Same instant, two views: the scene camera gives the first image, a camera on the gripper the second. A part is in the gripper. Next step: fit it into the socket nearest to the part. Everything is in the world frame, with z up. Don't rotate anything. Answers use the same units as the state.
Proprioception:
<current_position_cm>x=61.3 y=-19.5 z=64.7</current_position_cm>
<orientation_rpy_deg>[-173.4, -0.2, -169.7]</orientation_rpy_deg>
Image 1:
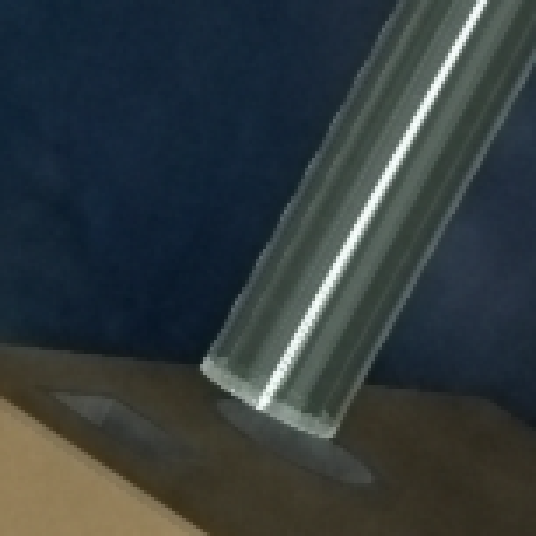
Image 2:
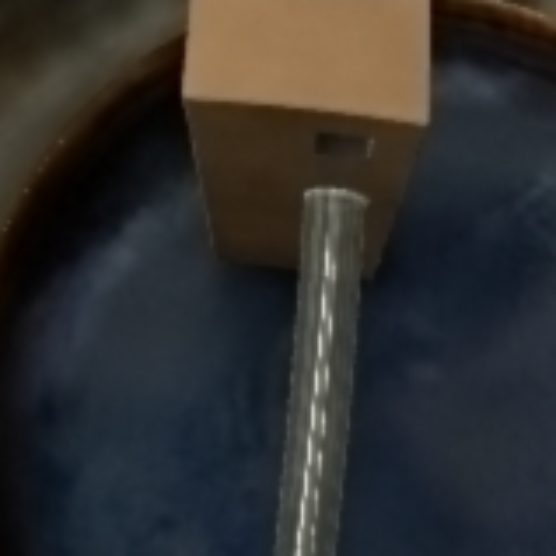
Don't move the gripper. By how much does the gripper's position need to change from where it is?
x=0.0 y=0.0 z=0.0
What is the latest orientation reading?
[-173.4, -0.2, -169.7]
